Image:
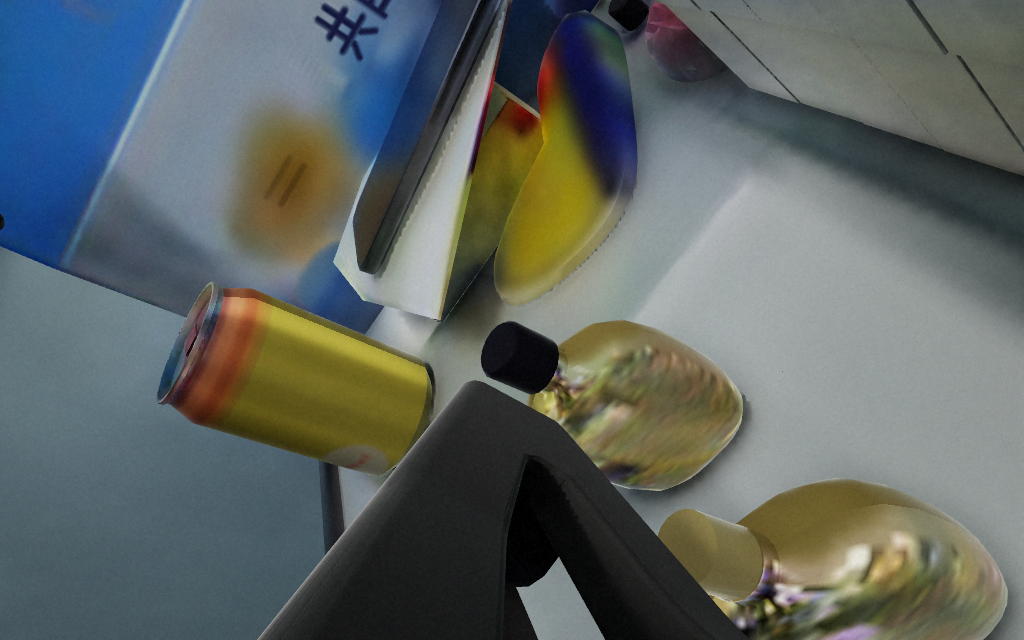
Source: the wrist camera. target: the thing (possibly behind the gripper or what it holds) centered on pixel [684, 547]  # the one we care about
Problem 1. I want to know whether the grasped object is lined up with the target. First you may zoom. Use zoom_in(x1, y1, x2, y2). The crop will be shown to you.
zoom_in(400, 220, 820, 640)
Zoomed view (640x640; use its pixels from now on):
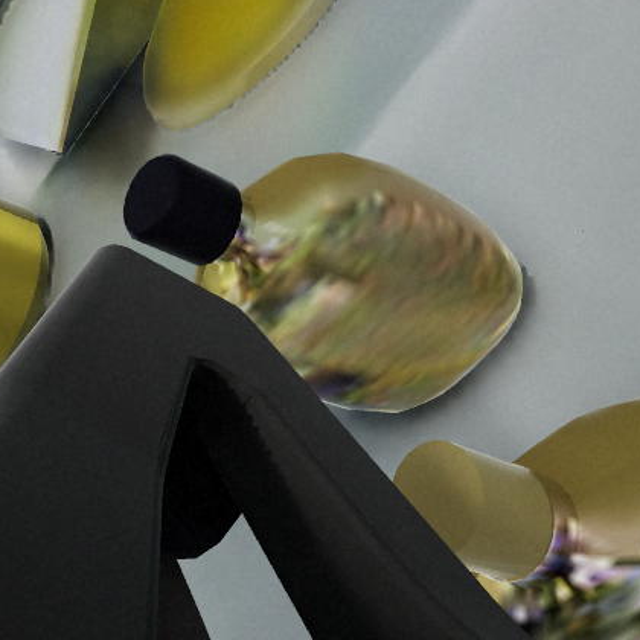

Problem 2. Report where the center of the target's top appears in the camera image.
[434, 498]

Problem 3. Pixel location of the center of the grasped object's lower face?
[211, 467]

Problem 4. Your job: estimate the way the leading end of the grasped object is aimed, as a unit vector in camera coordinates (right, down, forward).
[0.81, 0.46, 0.37]

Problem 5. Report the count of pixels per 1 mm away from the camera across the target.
8.2

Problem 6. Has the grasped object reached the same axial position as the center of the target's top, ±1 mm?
no

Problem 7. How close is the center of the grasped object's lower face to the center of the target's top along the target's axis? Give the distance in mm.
30.2 mm

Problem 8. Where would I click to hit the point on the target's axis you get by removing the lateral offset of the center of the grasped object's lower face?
[204, 425]

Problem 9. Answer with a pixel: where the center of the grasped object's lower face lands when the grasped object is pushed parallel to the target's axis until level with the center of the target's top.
[446, 535]

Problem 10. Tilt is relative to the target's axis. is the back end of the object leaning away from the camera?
yes

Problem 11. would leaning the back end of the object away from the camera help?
no

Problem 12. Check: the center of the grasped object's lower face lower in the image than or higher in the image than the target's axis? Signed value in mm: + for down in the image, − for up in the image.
+3.0

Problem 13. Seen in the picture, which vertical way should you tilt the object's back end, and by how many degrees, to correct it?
Down, 5.8°

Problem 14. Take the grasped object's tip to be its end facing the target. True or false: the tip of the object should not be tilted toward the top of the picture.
False

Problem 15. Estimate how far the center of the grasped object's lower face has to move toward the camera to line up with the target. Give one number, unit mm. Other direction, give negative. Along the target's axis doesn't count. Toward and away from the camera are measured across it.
-2.3

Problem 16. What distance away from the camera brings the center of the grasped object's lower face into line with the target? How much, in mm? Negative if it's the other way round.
+2.3
